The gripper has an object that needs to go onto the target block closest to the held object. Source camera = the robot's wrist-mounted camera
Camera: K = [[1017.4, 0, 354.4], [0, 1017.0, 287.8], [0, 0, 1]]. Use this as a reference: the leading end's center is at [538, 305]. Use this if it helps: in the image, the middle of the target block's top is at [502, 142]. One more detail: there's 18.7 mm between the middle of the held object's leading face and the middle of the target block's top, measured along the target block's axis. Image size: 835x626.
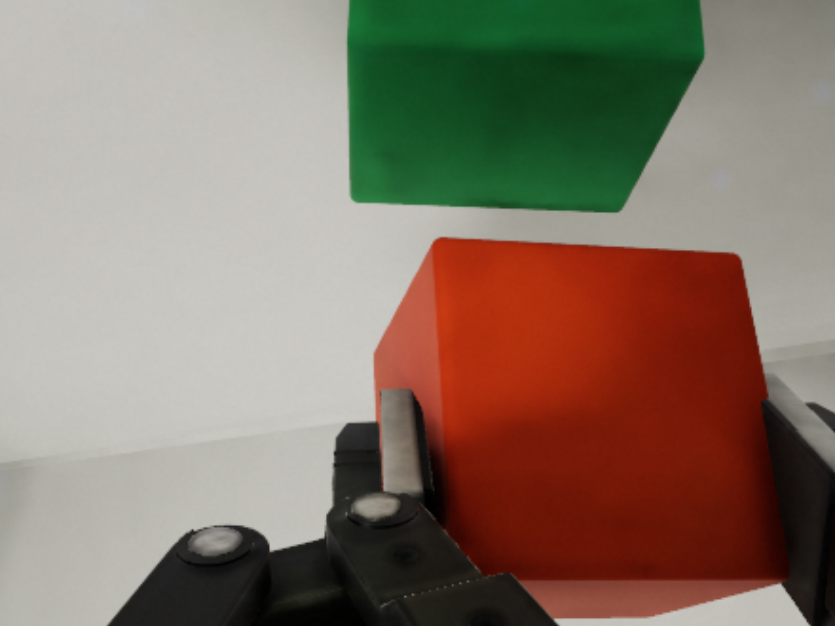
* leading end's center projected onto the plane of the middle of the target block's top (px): [536, 208]
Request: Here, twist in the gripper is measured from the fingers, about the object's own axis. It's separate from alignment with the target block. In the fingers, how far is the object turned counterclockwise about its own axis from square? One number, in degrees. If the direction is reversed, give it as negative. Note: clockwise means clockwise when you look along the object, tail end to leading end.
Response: -13
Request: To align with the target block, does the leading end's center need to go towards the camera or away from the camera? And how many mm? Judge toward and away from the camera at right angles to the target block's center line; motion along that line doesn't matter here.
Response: 24 mm towards
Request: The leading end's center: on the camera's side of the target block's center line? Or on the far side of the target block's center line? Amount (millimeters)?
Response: 24 mm to the far side
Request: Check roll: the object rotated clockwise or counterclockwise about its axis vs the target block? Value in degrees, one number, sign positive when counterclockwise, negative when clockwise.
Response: -10
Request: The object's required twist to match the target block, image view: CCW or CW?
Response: CCW
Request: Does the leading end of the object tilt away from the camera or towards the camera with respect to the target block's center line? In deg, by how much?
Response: 1° away
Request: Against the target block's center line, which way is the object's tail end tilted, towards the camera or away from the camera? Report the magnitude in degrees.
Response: 1° towards
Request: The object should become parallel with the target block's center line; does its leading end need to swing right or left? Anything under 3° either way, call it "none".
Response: right
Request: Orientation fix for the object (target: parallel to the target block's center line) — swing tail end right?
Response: no
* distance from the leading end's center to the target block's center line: 24 mm
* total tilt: 5°
